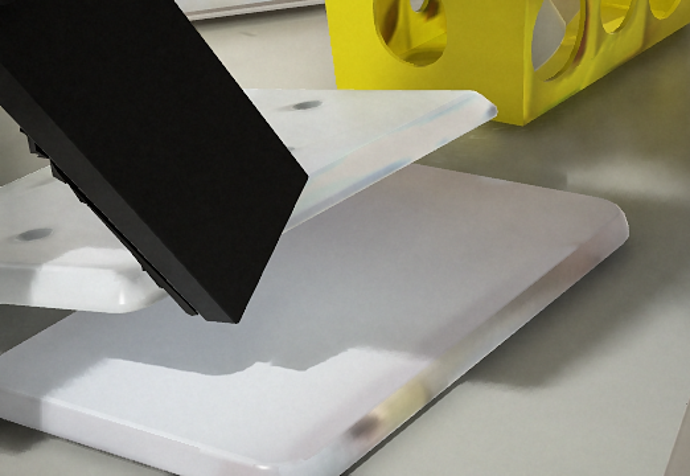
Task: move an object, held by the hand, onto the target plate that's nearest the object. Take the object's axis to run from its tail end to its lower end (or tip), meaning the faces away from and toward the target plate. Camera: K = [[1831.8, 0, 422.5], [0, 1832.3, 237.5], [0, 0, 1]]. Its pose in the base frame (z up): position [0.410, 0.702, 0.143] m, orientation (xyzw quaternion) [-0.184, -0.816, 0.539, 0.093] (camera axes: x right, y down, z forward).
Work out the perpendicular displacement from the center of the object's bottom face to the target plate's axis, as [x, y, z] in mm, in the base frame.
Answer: [-16.3, 25.9, 0.0]
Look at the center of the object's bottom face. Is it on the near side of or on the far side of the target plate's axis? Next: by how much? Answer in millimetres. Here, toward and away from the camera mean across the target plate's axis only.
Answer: Far side, 20.1 mm
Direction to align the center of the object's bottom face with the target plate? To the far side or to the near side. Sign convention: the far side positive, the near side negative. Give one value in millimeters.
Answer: -20.1
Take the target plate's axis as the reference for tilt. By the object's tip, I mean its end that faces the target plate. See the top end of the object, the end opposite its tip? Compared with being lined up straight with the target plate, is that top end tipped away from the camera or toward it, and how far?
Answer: Away from the camera, 6 degrees.
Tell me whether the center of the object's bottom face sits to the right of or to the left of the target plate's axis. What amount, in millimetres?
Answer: Left, 23.1 mm
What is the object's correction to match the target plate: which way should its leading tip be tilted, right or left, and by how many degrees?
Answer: Left, 6 degrees
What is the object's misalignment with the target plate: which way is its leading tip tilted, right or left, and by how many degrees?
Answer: Right, 6 degrees
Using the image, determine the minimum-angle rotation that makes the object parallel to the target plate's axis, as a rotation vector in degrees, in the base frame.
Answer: [-8, -4, 0]
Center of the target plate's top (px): (325, 280)
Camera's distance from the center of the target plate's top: 32.7 cm
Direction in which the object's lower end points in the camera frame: [0.16, 0.94, 0.31]
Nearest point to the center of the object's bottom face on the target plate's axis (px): (321, 227)
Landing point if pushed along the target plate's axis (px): (194, 247)
